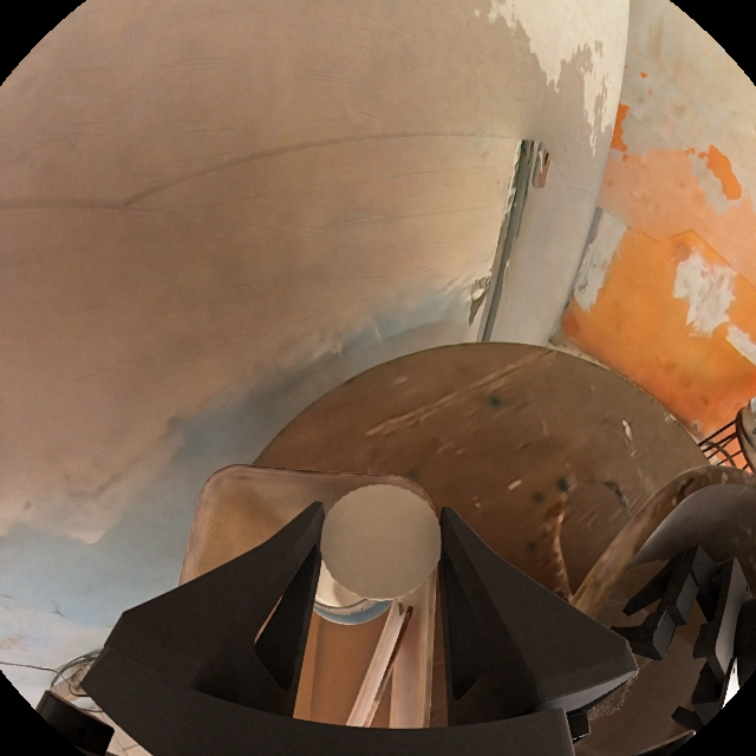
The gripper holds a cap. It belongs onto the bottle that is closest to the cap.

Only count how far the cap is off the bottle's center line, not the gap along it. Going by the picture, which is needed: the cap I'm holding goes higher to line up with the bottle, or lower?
lower
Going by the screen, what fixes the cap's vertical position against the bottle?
Bring it lower
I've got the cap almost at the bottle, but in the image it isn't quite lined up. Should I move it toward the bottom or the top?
bottom
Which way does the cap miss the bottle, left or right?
right
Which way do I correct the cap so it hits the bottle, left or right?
left
